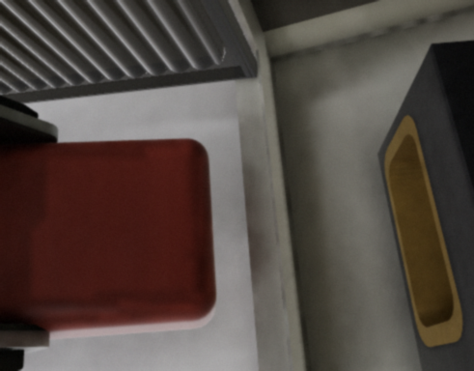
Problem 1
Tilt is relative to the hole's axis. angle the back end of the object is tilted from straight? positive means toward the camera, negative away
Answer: +6°
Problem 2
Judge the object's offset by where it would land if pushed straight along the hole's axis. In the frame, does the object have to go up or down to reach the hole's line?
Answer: It has to go down in the frame.
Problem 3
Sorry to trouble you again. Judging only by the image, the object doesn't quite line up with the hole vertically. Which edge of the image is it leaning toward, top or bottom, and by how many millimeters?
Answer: Top, 5.3 mm
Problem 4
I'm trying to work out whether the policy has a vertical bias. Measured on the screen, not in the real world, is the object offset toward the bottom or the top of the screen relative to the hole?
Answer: Top
